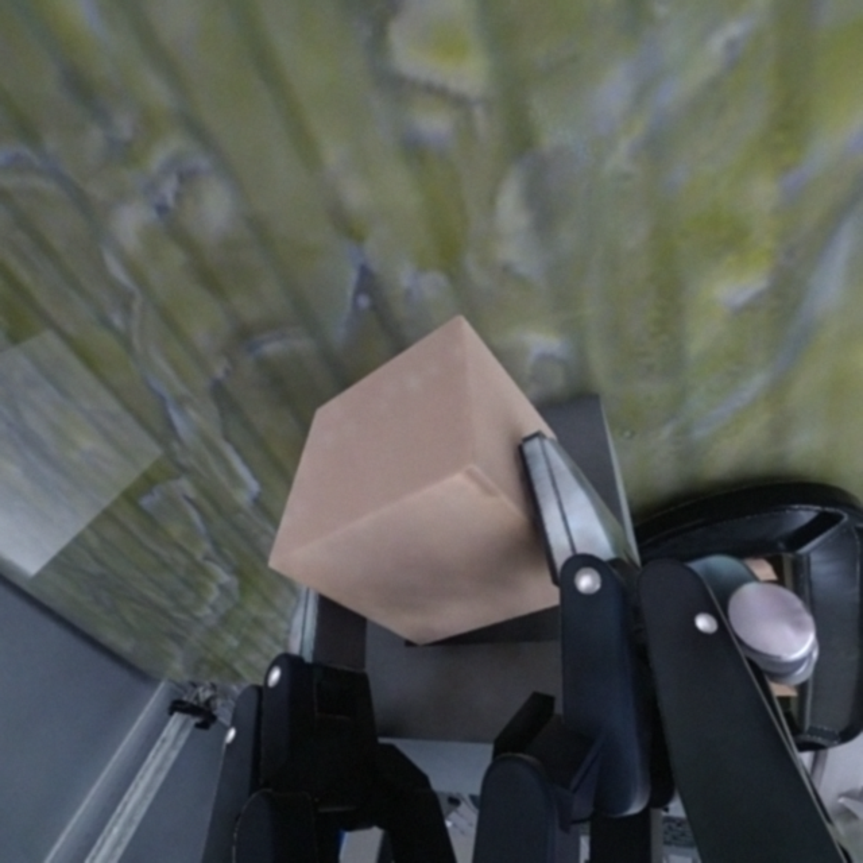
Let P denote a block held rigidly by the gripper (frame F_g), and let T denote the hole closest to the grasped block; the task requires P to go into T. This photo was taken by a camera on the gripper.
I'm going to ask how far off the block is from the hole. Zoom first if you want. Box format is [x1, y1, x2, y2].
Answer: [240, 230, 740, 730]
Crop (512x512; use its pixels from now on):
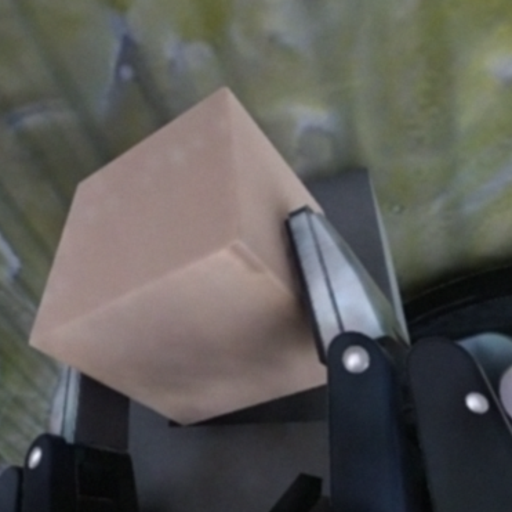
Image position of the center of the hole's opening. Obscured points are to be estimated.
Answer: (264, 338)
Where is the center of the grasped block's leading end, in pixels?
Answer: (257, 312)
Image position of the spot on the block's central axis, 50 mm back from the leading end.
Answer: (160, 227)
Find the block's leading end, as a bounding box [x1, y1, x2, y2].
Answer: [183, 210, 370, 427]
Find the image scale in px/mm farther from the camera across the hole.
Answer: 2.2
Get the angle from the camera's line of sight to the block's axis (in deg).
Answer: 43°
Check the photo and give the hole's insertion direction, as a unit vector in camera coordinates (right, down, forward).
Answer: [0.42, 0.76, 0.49]
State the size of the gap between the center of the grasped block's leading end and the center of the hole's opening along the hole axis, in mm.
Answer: 14.9 mm
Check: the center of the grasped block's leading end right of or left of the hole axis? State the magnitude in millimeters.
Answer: right, 2.3 mm
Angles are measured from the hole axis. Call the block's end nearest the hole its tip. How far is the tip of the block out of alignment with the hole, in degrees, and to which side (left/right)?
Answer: 14 degrees, right
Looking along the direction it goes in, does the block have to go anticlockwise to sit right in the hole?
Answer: No
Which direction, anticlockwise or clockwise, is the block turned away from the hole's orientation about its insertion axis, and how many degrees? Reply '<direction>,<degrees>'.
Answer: anticlockwise,6
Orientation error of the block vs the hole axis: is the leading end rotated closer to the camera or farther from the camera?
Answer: farther
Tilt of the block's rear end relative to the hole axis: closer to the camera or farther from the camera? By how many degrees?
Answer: closer, 4°
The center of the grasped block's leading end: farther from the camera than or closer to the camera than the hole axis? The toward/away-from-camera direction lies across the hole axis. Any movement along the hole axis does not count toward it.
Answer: closer
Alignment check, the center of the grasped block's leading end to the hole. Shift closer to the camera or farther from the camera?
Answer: farther
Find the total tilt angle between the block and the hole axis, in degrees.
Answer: 15°
